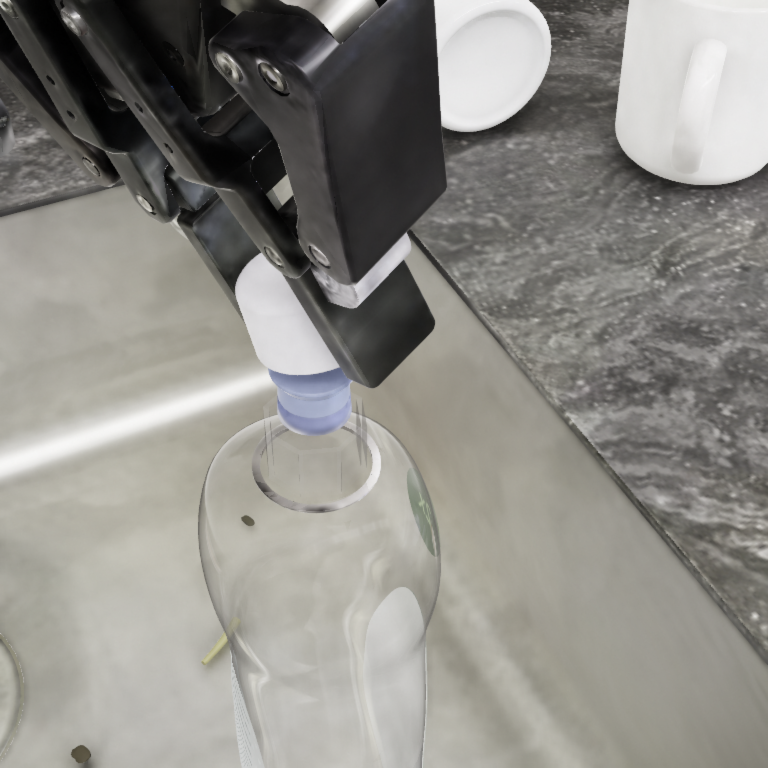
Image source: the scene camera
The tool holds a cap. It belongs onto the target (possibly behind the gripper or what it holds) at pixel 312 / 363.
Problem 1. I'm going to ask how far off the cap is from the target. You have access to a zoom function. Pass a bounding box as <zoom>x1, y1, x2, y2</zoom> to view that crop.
<zoom>250, 240, 440, 430</zoom>
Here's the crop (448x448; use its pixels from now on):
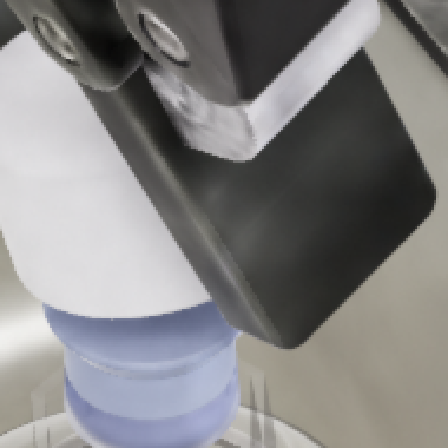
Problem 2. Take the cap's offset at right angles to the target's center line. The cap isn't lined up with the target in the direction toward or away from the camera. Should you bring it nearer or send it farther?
Nearer
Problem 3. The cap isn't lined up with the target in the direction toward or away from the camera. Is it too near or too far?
Too far
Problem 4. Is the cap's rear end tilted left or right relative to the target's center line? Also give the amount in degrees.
14° left
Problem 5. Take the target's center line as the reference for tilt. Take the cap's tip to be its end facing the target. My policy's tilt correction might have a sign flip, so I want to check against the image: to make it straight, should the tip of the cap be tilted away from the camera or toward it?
The tip should be tilted away from the camera.
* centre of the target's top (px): (148, 290)
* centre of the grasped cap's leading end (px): (172, 216)
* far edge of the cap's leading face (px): (174, 126)
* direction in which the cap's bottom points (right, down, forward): [0.25, 0.77, 0.59]
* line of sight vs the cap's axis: 57°
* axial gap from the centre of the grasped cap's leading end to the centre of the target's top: 6.3 mm
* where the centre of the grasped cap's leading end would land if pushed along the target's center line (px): (173, 264)
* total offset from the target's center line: 4.5 mm
